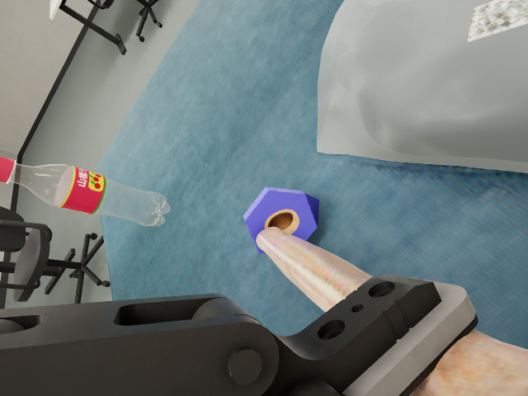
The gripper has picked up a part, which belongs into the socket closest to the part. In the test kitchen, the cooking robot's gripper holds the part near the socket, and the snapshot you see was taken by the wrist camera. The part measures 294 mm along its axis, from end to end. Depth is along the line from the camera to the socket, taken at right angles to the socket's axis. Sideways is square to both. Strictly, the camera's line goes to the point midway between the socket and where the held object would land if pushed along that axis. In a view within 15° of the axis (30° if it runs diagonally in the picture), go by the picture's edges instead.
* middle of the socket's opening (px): (282, 224)
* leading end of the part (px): (269, 238)
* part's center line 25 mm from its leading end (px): (274, 241)
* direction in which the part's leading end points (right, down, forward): [-0.16, 0.00, 0.99]

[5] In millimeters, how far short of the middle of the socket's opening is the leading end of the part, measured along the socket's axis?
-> Unclear from this far: about 0 to 25 mm. A closer look would help.
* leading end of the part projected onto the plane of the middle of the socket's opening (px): (268, 236)

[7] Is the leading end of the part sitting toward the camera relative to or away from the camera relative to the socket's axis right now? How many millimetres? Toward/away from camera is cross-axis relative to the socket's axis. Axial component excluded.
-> 4.1 mm away

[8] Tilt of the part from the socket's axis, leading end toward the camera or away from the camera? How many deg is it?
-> 12 degrees away

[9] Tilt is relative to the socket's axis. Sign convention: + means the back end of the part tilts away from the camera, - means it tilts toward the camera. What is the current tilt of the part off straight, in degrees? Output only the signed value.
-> -12
